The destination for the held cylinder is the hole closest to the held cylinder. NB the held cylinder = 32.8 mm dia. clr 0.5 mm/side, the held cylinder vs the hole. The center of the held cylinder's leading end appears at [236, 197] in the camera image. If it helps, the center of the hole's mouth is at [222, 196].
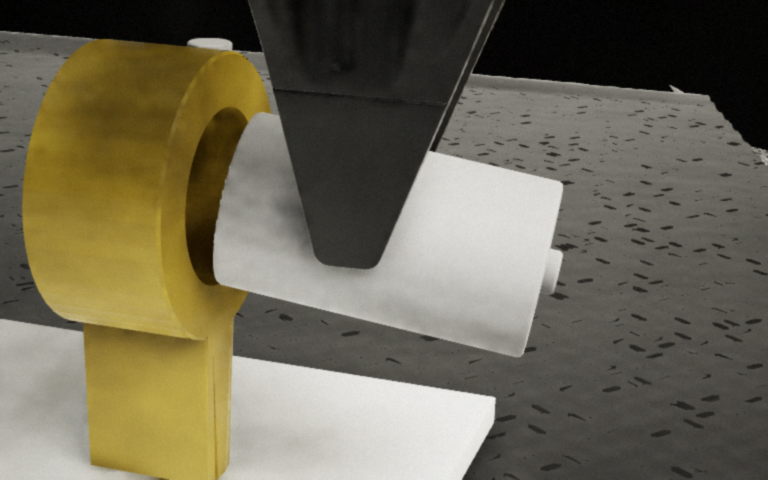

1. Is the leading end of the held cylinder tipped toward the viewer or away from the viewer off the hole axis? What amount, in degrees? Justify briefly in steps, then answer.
If it were straight, the held cylinder would be seen about 68° from end-on
It's seen about 79° from end-on
Its back end leans 79 - 68 = 11° away from the viewer, so its leading end points toward the viewer
=> toward, 11 degrees
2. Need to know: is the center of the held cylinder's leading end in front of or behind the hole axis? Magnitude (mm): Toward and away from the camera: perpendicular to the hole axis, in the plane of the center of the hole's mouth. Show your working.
Leading end at [236, 197], hole at [222, 196]
Gap along the axis ≈ 4.0 mm
Pushed straight in, it lands at [217, 194]
Its miss has a component of 6.0 px toward the viewer
Scale that way ≈ 2.04 px/mm
Offset = 6.0 / 2.04 = 2.9 mm
=> in front, 2.9 mm
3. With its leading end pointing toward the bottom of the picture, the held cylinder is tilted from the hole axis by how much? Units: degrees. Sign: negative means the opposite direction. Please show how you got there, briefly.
Leading end at [236, 197]
50 mm back along its center line: [497, 259]
If it were straight, that would be at [498, 229]
The difference has a component of 30.4 px toward the bottom of the picture
At about 5.54 px/mm, that's 30.4 / 5.54 = 5.5 mm
Its back end leans asin(5.5 / 50) = 6° that way, so its leading end points toward the top of the picture
=> -6
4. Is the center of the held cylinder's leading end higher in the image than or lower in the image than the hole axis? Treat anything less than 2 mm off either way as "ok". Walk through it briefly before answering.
Leading end at [236, 197], hole at [222, 196]
Gap along the axis ≈ 4.0 mm
Pushed straight in, it lands at [217, 194]
Its miss has a component of 1.3 px toward the top of the picture
Scale that way ≈ 5.31 px/mm
Offset = 1.3 / 5.31 = 0.2 mm
=> ok
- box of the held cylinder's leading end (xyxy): [209, 110, 262, 283]
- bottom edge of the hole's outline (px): [212, 286]
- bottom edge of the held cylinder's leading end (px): [216, 283]
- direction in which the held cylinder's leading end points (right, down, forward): [-0.97, -0.23, 0.09]
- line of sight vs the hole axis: 68 degrees
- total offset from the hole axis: 2.9 mm
